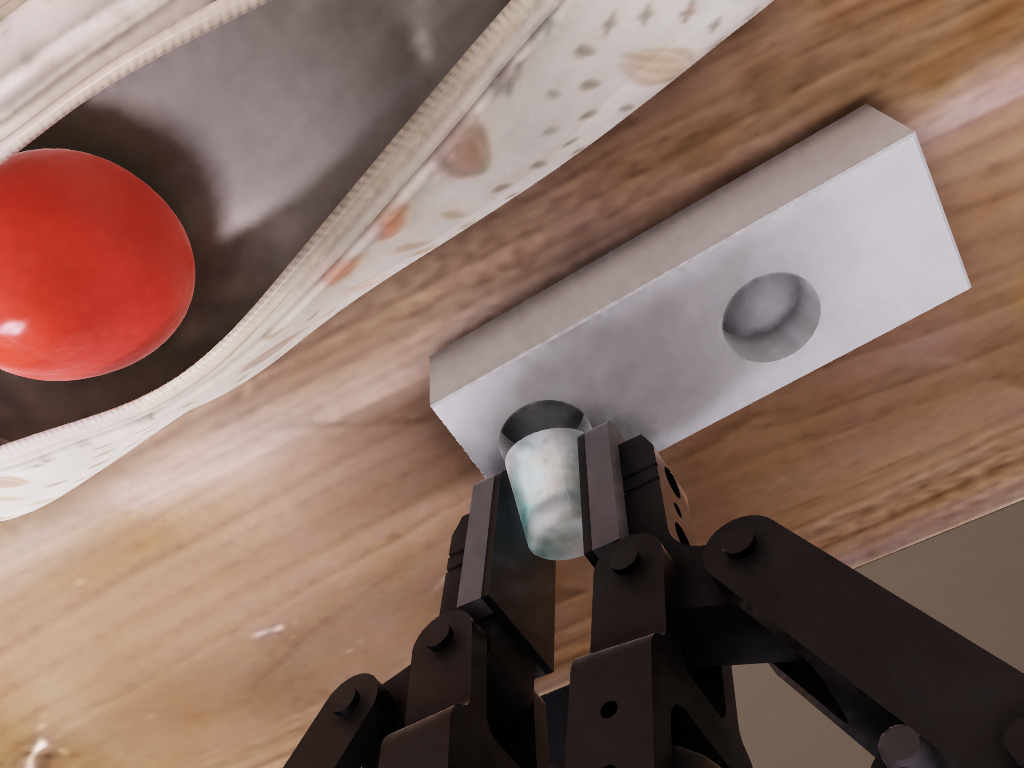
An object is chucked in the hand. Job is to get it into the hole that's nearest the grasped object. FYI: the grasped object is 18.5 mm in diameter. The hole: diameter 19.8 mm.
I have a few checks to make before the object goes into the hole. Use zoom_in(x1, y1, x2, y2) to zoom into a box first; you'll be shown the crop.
zoom_in(420, 350, 660, 590)
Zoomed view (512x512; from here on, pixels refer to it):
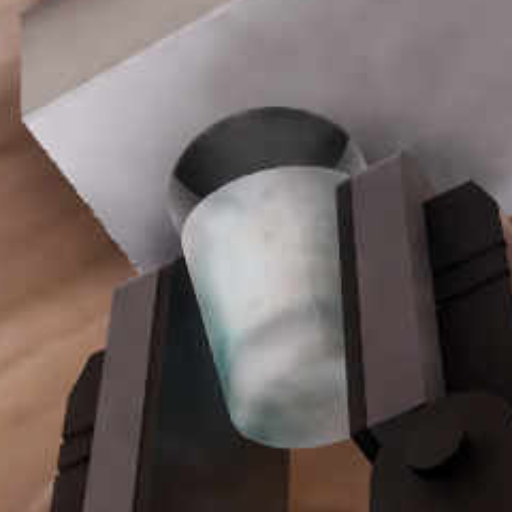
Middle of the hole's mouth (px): (268, 193)
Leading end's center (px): (276, 224)
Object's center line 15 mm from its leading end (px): (309, 358)
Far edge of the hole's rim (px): (285, 273)
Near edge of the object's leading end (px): (266, 169)
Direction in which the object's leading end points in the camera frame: [-0.17, -0.76, 0.62]
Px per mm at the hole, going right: 10.2
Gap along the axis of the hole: 5 mm
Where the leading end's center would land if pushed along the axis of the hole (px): (270, 193)
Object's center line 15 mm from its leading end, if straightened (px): (296, 319)
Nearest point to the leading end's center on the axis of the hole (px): (275, 225)

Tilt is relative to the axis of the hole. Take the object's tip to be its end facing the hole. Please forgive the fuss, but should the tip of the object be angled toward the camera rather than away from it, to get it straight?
No

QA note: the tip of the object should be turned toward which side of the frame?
Right
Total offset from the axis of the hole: 0 mm
